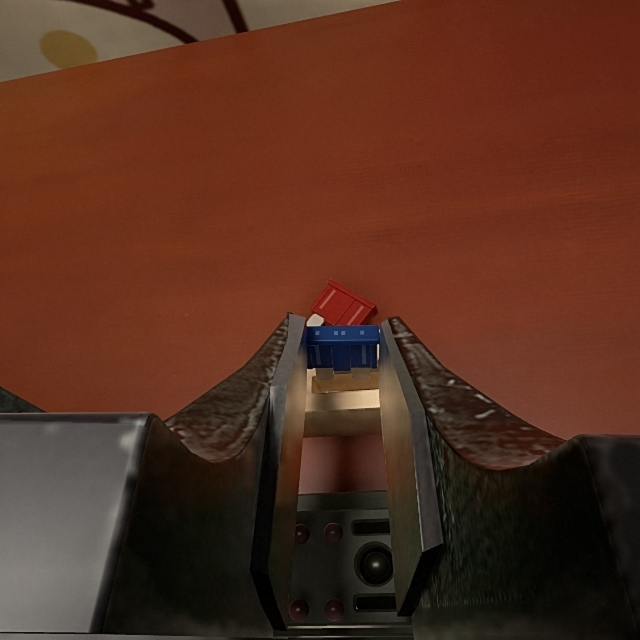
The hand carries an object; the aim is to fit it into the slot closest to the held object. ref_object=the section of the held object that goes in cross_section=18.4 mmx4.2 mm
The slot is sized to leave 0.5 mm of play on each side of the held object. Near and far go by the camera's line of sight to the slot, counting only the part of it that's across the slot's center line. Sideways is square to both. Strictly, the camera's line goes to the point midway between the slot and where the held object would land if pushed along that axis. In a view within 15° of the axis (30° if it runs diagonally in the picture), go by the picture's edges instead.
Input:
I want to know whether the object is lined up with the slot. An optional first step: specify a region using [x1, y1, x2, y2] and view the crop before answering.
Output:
[270, 280, 400, 410]
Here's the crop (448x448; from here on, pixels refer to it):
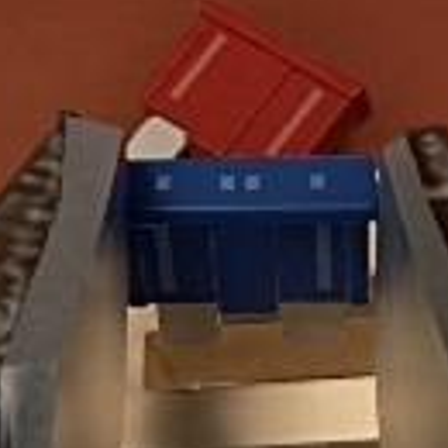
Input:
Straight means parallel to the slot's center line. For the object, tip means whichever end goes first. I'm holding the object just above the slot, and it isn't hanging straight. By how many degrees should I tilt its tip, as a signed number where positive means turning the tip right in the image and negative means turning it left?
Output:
11°
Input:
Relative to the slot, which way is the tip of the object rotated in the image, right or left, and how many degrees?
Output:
Left, 11 degrees
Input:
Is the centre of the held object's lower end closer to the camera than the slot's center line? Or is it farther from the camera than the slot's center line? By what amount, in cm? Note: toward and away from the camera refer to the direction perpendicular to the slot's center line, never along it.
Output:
0.0 cm
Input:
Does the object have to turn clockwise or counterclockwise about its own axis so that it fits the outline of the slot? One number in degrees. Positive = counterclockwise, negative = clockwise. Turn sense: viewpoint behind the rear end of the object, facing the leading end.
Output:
0
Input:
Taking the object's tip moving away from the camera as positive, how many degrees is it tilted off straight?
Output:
-8°
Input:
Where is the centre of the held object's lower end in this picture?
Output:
(252, 342)
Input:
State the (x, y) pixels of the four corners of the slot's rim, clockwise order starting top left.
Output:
(143, 331), (383, 314), (385, 376), (142, 391)
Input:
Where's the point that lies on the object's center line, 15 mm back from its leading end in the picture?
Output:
(243, 223)
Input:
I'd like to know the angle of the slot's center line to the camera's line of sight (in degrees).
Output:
25°
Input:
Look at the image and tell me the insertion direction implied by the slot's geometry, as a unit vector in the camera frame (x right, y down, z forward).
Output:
[0.21, 0.47, 0.86]
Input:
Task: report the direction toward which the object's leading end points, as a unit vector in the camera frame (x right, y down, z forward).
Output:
[0.07, 0.65, 0.76]
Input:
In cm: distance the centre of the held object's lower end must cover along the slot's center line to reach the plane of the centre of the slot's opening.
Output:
0.2 cm
